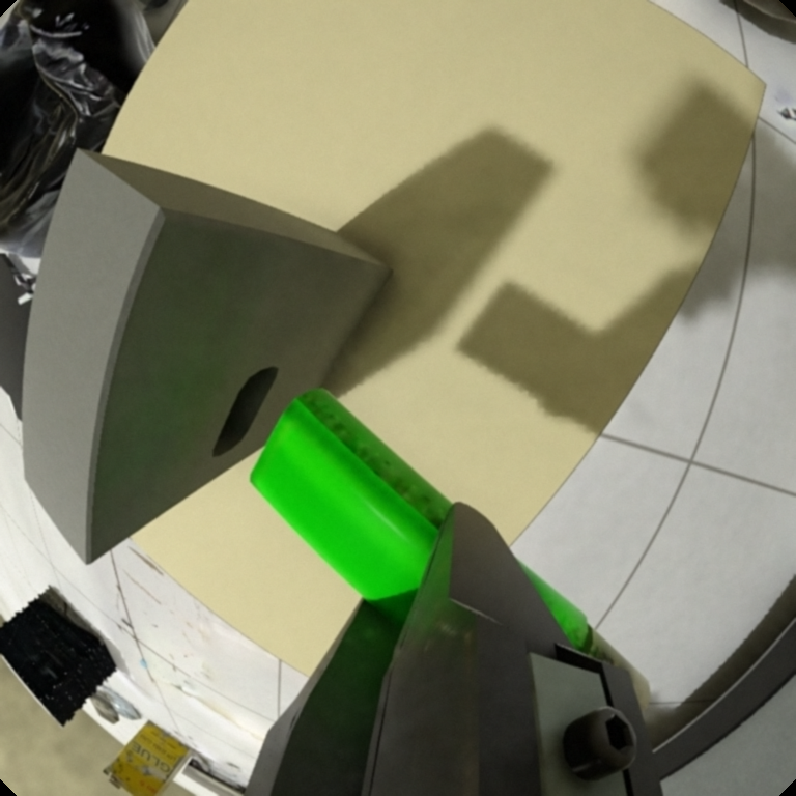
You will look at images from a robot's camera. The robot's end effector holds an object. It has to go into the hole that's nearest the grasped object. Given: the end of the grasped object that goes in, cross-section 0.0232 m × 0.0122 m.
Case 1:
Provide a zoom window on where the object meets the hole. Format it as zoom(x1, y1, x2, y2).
zoom(80, 130, 520, 570)
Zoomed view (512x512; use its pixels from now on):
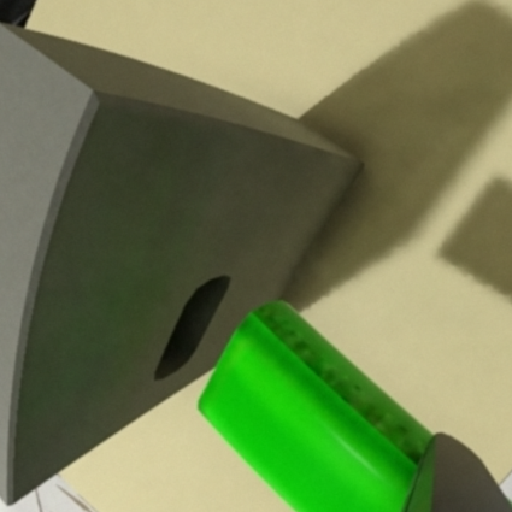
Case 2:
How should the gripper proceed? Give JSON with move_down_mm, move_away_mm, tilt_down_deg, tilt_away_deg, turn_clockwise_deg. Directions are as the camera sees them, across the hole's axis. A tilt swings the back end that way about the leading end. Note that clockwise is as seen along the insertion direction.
{"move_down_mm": 1.9, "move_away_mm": 13.4, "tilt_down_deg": -6, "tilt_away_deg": 8, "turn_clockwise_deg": 1}
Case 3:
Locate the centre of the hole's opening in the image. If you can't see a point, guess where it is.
x=191, y=329
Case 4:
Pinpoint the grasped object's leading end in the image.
x=240, y=357
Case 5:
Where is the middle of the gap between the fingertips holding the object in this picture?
x=403, y=487
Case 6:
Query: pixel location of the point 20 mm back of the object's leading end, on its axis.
x=332, y=446
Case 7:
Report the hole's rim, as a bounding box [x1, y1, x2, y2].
[154, 275, 231, 380]
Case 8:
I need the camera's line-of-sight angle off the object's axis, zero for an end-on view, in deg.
69
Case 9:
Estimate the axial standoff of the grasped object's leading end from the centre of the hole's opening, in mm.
14.2
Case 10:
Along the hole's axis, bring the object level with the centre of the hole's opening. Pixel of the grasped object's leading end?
x=177, y=304
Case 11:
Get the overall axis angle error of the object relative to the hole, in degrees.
10
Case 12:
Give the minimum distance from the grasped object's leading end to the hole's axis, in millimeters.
13.6
